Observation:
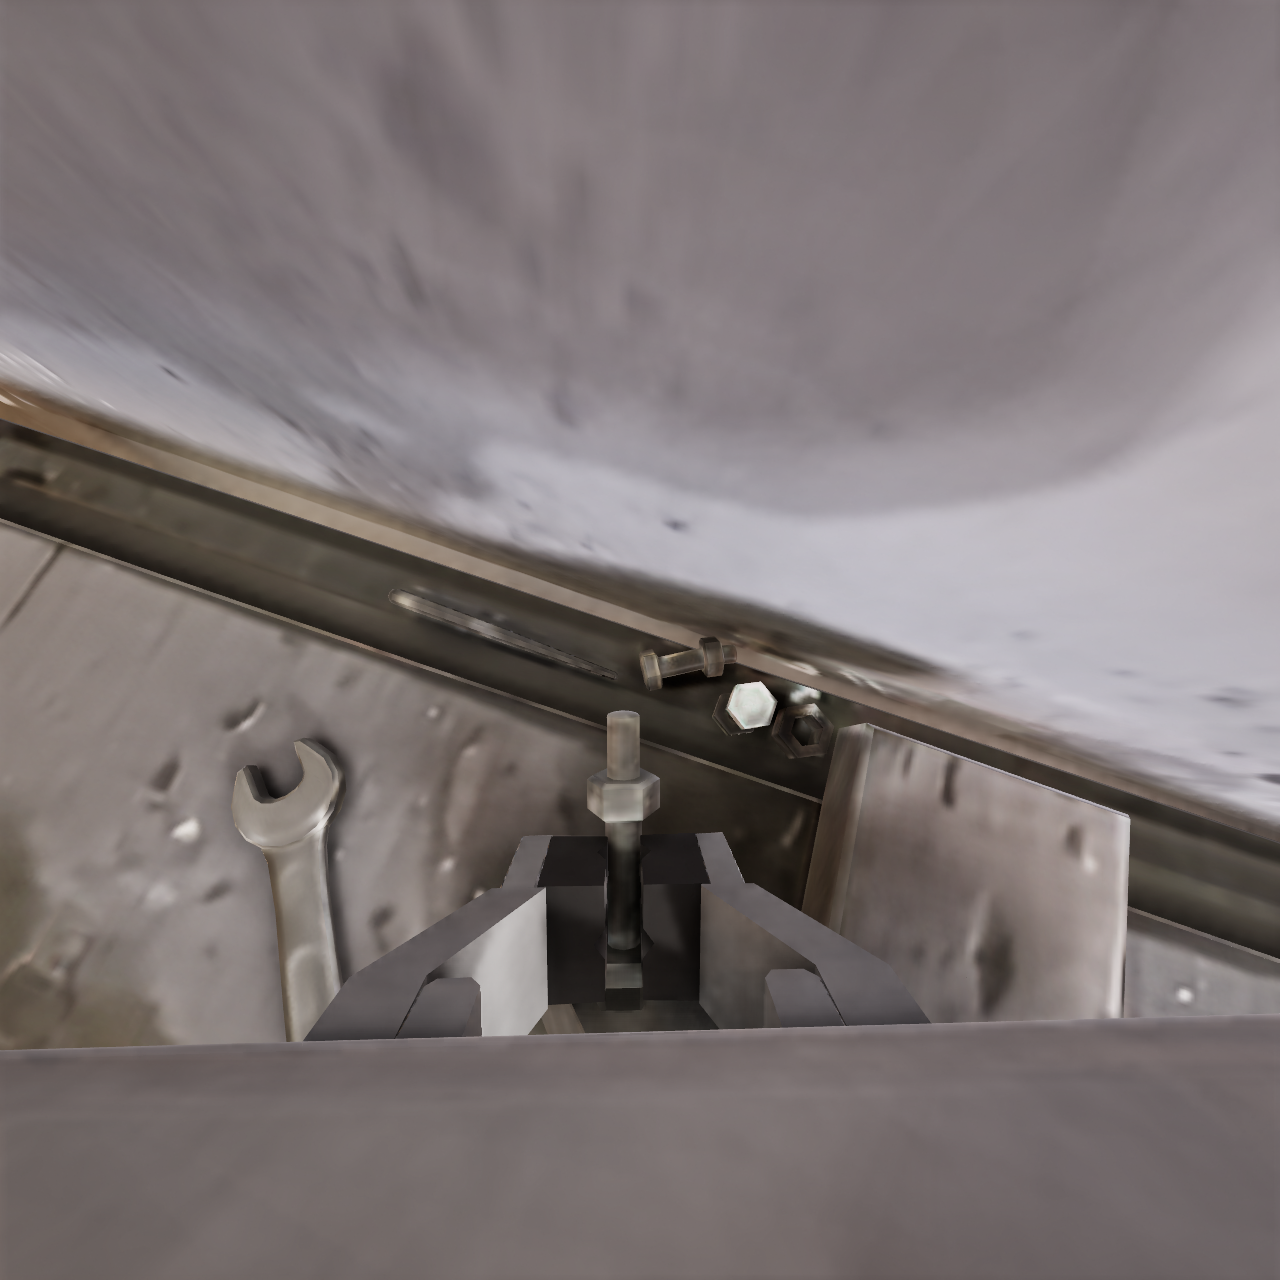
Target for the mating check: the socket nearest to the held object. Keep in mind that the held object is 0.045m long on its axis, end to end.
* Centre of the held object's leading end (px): (623, 967)
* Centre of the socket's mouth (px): (622, 978)
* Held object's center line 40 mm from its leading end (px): (623, 739)
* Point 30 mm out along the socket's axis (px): (621, 827)
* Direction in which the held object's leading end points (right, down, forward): [0.00, 1.00, 0.03]
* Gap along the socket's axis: 2.6 mm
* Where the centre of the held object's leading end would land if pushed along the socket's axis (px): (623, 979)
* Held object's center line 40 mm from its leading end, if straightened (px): (623, 756)
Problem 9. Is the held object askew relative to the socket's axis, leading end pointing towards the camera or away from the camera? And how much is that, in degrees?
Towards, 11 deg
